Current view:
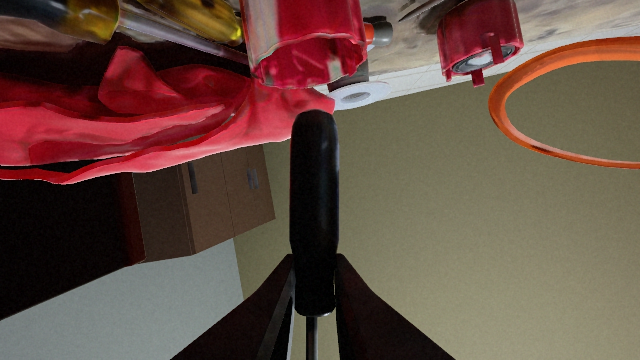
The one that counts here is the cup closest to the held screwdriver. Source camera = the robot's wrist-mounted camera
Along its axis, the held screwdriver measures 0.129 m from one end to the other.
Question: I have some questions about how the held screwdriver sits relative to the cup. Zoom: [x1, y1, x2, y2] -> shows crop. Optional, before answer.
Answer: [120, 0, 450, 330]
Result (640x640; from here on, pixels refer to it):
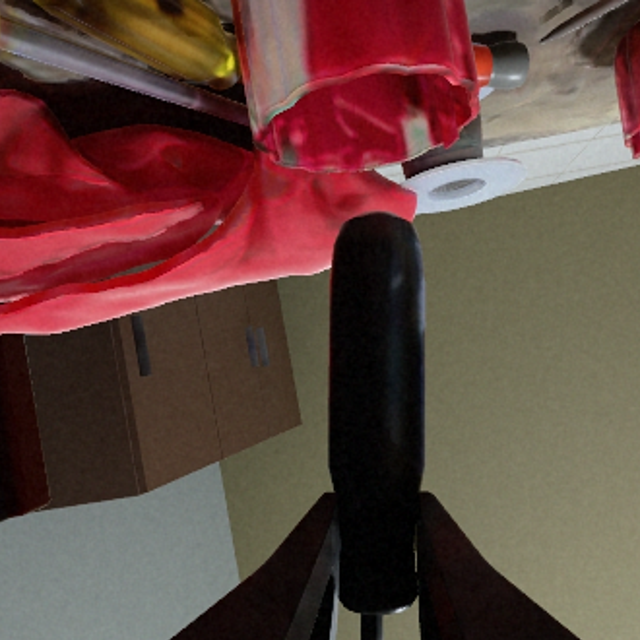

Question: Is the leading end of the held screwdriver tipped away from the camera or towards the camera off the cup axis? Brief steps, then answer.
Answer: If it were straight, the held screwdriver would be seen about 75° from end-on
It's seen about 69° from end-on
Its rear end leans 75 - 69 = 6° towards the camera, so its leading end points away from the camera
Answer: Away

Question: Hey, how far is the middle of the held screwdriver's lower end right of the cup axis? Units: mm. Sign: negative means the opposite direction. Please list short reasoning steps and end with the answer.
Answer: Leading end at [377, 218], cup at [369, 129]
Gap along the axis ≈ 20.0 mm
Pushed straight in, it lands at [361, 130]
Its miss has a component of 8.2 px left
Scale that way ≈ 4.5 px/mm
Offset = 8.2 / 4.5 = 1.8 mm
Answer: -1.8

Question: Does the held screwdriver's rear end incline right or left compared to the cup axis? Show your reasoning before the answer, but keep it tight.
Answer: Leading end at [377, 218]
50 mm back along its center line: [378, 447]
If it were straight, that would be at [418, 441]
The difference has a component of 40.2 px left
At about 4.67 px/mm, that's 40.2 / 4.67 = 8.6 mm
Its rear end leans asin(8.6 / 50) = 10° that way, so its leading end points right
Answer: Left

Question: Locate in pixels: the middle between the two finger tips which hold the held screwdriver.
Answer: [378, 515]

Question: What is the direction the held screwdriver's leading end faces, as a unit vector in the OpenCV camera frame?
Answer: [0.00, -0.99, 0.12]

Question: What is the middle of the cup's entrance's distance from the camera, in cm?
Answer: 13.1 cm

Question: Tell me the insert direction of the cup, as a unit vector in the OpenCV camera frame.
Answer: [-0.18, -0.98, 0.03]

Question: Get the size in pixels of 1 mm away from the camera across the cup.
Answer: 1.9

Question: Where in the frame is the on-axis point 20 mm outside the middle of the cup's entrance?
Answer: [385, 217]
